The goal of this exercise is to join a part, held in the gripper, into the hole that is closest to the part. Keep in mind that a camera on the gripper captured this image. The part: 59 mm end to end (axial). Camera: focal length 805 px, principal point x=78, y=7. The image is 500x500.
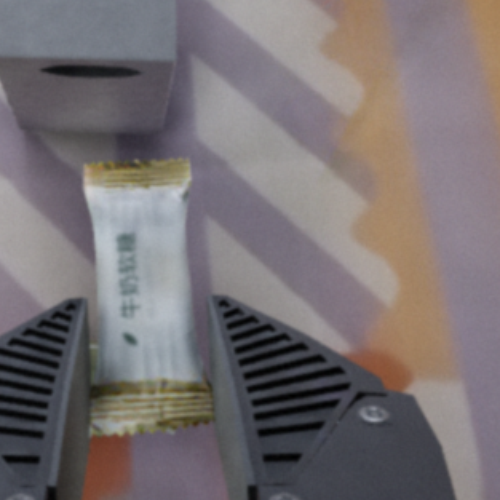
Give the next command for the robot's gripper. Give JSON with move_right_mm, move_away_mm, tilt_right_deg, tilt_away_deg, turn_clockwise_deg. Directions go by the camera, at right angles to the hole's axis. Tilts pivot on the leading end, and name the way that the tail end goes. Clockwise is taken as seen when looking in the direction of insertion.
{"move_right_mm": -11.2, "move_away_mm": -7.4, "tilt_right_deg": -5, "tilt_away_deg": 4, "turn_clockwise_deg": 0}
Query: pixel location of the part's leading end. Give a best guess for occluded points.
x=136, y=159
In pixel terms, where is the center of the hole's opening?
x=92, y=71
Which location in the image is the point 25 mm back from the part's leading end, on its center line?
x=143, y=267
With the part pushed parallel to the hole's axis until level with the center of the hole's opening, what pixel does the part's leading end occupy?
x=137, y=82
